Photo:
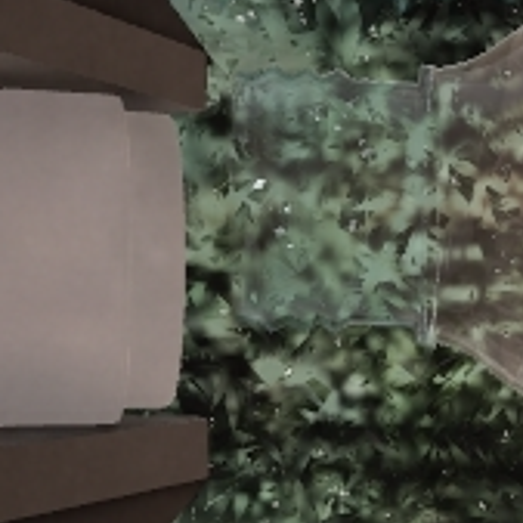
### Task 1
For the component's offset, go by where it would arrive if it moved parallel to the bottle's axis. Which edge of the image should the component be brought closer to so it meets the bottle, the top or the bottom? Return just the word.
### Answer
top

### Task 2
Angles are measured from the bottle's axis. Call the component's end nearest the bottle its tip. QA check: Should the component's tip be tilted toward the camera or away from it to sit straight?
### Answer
The tip should be tilted 11.2° toward the camera.

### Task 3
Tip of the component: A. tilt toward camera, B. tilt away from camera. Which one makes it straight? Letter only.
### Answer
A

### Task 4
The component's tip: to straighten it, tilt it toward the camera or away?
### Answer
Toward, by 11.2°.
